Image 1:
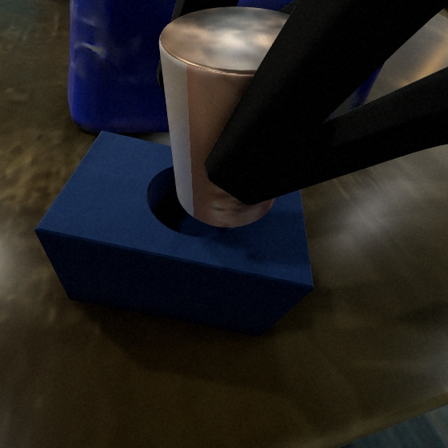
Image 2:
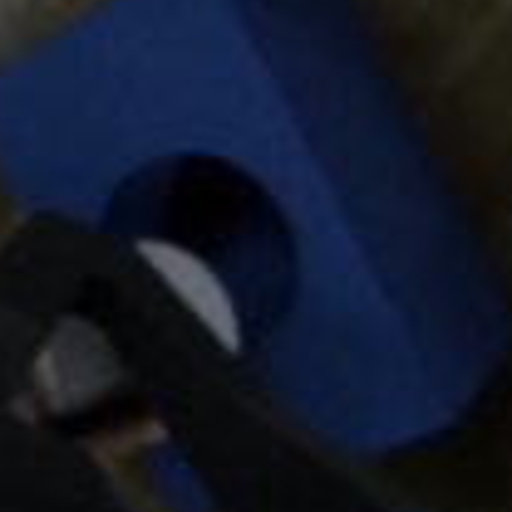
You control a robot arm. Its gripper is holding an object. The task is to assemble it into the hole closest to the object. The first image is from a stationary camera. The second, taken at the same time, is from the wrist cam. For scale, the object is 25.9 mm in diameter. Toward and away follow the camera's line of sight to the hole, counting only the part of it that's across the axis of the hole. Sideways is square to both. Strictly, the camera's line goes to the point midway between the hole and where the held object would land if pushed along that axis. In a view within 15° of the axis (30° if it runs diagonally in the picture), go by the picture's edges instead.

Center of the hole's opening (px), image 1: [197, 196]
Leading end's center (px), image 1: [225, 189]
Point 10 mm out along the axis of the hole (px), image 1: [202, 171]
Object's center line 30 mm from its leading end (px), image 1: [236, 70]
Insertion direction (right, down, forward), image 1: [-0.17, 0.61, 0.78]
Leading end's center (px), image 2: [156, 337]
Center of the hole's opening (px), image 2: [194, 260]
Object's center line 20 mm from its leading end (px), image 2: [55, 363]
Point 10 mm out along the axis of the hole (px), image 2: [159, 278]
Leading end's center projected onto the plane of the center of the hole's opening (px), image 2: [189, 316]
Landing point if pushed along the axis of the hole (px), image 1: [217, 213]
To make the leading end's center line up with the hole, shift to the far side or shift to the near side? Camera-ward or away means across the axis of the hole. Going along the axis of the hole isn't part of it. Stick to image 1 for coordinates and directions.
Far side
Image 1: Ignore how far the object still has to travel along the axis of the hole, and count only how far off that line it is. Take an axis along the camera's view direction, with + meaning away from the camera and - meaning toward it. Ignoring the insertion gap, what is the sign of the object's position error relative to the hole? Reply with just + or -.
-
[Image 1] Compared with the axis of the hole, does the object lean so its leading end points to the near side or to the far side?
Far side
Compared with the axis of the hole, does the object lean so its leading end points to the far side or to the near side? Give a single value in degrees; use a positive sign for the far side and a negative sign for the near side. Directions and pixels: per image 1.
5
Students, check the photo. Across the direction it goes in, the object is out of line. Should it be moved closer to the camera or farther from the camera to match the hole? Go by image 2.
Closer
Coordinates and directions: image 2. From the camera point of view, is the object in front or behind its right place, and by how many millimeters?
Behind, 5 mm
